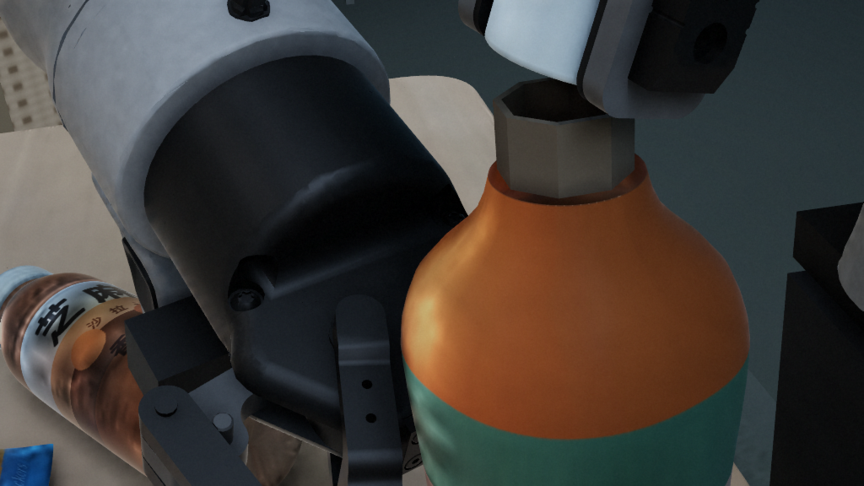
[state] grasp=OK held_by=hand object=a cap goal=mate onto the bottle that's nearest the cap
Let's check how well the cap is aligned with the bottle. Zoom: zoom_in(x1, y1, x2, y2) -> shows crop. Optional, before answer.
zoom_in(410, 0, 680, 270)
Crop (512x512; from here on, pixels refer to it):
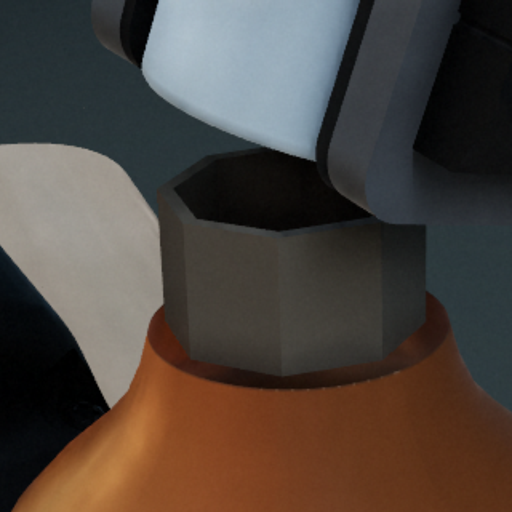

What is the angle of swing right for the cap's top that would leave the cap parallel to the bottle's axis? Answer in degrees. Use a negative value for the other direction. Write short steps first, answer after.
Bottom at [298, 117]
10 mm back along its center line: [332, 8]
If it were straight, that would be at [295, 7]
The difference has a component of 36.5 px right
At about 11.59 px/mm, that's 36.5 / 11.59 = 3.1 mm
Its top leans asin(3.1 / 10) = 18° that way, so its bottom points left
So: -18

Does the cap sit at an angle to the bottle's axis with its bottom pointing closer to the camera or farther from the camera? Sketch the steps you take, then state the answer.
If it were straight, the cap would be seen about 71° from end-on
It's seen about 77° from end-on
Its top leans 77 - 71 = 6° farther from the camera, so its bottom points closer to the camera
So: closer

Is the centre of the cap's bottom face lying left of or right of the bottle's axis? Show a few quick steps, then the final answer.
Bottom at [298, 117], bottle at [289, 186]
Gap along the axis ≈ 6.7 mm
Pushed straight on, it lands at [299, 187]
Its miss has a component of 9.6 px right
Scale that way ≈ 11.1 px/mm
Offset = 9.6 / 11.1 = 0.9 mm
So: right

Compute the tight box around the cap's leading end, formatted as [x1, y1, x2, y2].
[139, 60, 458, 180]

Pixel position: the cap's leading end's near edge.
[304, 162]

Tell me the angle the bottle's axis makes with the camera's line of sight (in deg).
69°

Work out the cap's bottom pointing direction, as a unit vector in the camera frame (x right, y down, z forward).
[-0.25, 0.88, 0.41]
